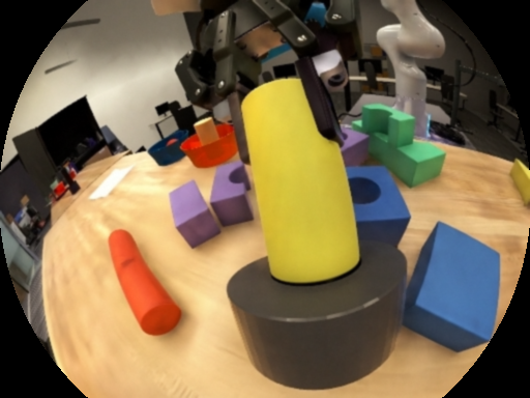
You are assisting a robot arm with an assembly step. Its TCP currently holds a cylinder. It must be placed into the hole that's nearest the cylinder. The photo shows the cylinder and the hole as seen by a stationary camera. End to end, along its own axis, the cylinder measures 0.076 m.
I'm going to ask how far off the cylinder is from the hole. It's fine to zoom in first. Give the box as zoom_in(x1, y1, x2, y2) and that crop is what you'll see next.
zoom_in(130, 70, 440, 380)
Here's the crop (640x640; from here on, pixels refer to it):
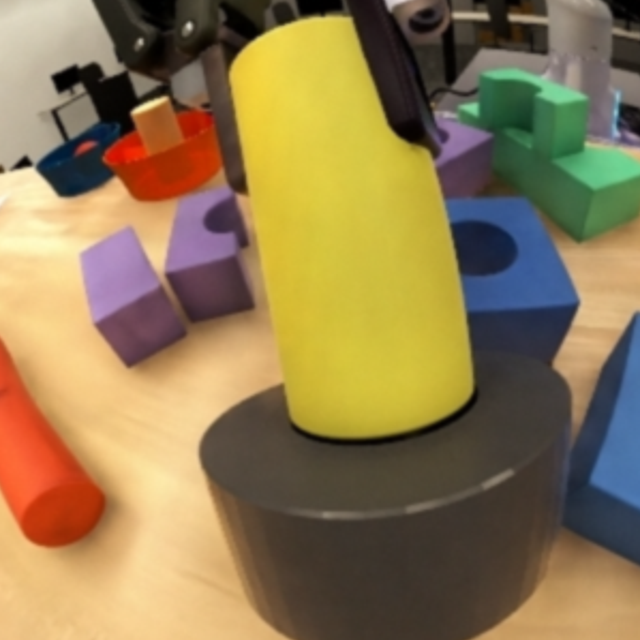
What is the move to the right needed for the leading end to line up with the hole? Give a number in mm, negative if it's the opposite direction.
0
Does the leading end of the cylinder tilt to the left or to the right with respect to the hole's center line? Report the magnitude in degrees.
0°
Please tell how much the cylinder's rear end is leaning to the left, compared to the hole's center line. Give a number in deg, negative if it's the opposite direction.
0
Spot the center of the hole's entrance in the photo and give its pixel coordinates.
(382,402)
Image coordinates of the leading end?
(381,400)
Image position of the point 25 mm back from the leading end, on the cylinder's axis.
(361,283)
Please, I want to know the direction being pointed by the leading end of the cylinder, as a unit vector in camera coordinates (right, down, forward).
[0.19, 0.98, -0.06]
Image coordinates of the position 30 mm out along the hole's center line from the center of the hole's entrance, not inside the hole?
(358,260)
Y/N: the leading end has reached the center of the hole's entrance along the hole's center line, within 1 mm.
yes
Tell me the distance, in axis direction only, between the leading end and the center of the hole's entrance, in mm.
0
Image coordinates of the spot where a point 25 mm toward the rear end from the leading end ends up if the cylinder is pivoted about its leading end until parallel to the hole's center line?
(362,283)
